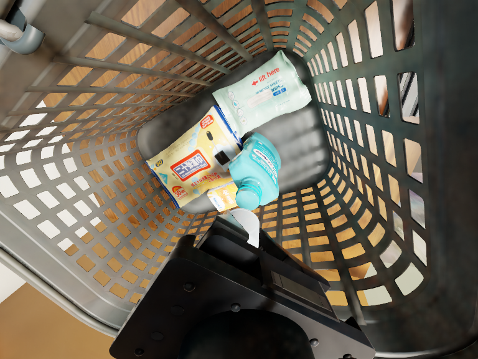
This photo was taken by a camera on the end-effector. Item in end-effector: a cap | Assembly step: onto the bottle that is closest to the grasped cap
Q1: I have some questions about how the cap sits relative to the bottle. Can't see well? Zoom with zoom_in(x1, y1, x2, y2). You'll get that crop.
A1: zoom_in(200, 160, 300, 260)
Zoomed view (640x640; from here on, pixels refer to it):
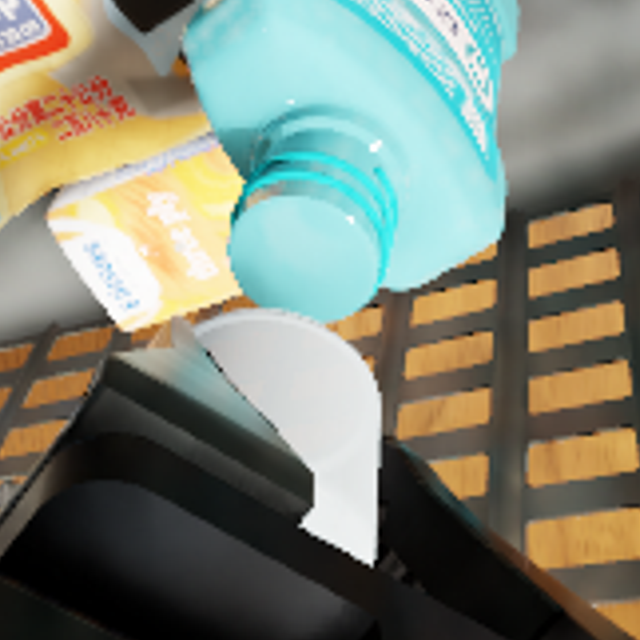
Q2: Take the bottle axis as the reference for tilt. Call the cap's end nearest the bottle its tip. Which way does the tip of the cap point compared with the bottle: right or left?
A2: Left
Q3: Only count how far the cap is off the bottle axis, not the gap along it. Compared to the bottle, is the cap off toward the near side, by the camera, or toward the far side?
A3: Toward the far side, 5.6 mm.
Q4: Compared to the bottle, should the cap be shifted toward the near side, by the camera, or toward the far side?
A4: Toward the near side, 5.6 mm.
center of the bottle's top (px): [300, 265]
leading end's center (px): [267, 385]
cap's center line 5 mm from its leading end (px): [264, 409]
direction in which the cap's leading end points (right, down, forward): [0.10, -0.49, 0.86]
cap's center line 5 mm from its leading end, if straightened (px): [259, 408]
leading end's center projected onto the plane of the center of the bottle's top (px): [297, 292]
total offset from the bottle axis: 0.0057 m
